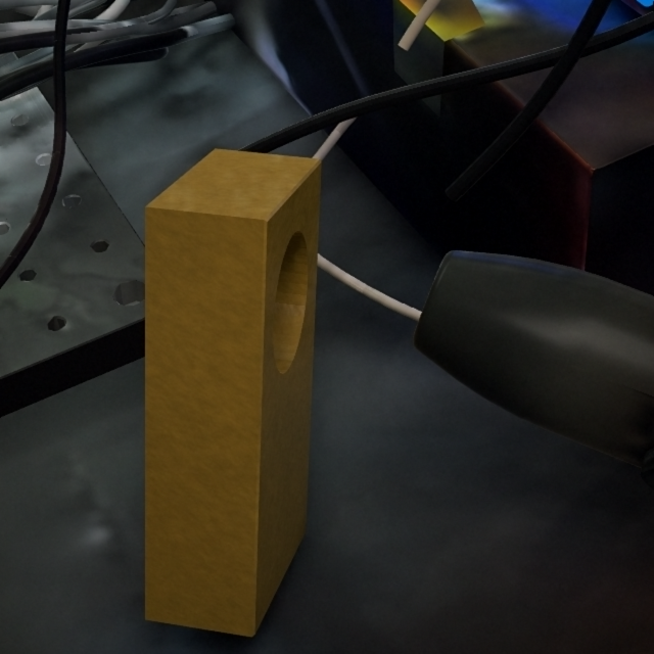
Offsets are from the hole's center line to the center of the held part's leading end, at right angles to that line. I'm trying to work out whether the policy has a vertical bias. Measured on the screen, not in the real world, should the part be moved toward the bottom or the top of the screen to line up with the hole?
Bottom

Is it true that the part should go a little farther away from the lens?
Yes

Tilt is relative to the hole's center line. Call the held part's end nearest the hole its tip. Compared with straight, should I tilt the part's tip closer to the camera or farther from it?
Farther from the camera.

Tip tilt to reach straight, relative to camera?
6° away from the camera.

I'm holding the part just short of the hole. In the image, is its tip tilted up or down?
Up

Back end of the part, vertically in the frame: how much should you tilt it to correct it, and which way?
14°, up
